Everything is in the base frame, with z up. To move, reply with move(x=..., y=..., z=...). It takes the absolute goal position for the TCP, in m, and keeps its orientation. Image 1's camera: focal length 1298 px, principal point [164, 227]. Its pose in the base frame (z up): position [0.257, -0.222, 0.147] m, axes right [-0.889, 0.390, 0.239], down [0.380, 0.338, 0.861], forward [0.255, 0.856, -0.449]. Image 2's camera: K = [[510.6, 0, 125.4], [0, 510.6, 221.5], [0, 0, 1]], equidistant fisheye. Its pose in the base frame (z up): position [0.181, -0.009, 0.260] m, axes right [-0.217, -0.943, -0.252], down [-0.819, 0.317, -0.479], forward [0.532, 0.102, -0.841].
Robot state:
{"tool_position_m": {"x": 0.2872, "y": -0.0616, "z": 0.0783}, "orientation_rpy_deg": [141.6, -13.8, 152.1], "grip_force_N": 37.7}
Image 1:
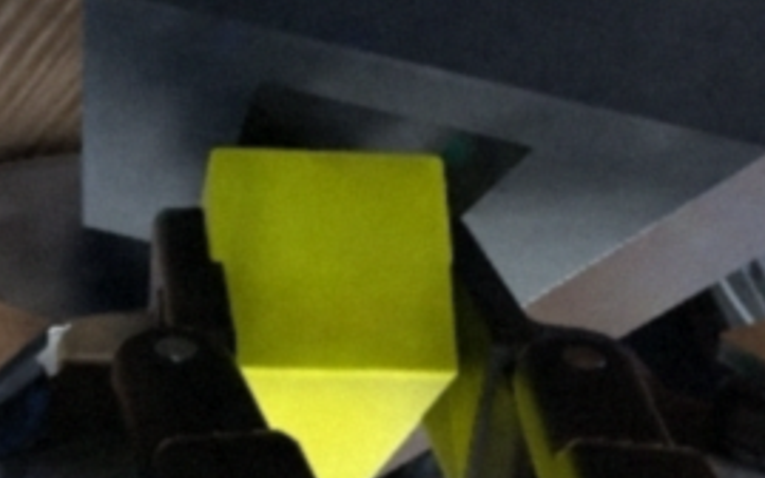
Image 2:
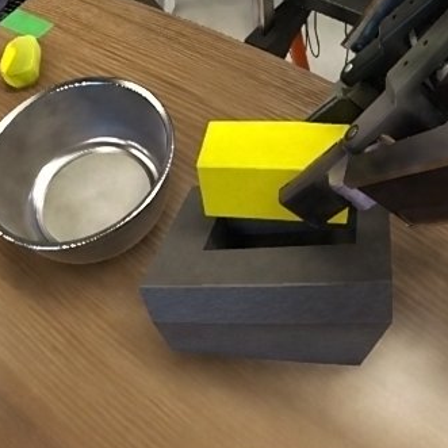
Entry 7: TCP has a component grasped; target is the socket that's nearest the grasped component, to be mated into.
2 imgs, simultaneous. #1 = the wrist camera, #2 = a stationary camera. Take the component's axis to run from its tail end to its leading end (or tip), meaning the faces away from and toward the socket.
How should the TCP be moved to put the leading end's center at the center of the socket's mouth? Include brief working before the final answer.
Now at {"x": 0.2872, "y": -0.0616, "z": 0.0783}
Move by {"x": -0.0097, "y": 0.0019, "z": -0.0060}
x: 0.2872 - 0.0097 = 0.2775
y: -0.0616 + 0.0019 = -0.0597
z: 0.0783 - 0.0060 = 0.0723
So: move(x=0.2775, y=-0.0597, z=0.0723)
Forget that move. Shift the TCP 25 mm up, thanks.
move(x=0.2872, y=-0.0616, z=0.1033)
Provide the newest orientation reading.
[141.6, -13.8, 152.1]
